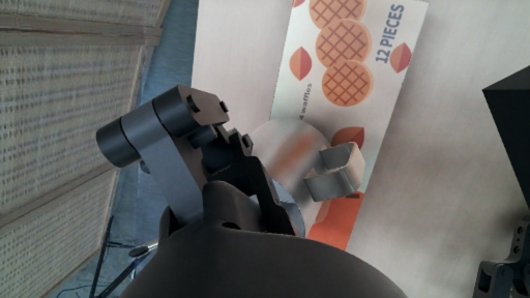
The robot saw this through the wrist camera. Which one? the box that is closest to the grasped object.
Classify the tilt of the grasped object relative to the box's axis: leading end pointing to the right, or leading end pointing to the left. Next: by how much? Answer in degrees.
4.9° right
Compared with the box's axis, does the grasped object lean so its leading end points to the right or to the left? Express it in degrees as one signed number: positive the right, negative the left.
4.9
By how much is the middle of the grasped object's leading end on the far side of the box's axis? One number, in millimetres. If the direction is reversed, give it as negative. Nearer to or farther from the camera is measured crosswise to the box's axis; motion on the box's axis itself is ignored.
15.5
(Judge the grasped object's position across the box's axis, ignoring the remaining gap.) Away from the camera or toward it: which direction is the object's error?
Away from the camera.
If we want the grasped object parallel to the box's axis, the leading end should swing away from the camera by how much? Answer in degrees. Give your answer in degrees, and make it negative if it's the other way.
5.0
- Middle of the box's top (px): [318, 148]
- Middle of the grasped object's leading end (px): [289, 163]
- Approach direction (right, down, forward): [0.25, -0.30, 0.92]
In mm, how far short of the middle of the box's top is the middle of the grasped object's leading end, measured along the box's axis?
Hard to tell at this size: about 0 to 17 mm. A closer look would help.
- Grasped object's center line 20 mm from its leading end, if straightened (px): [284, 173]
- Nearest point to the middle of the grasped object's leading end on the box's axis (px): [317, 153]
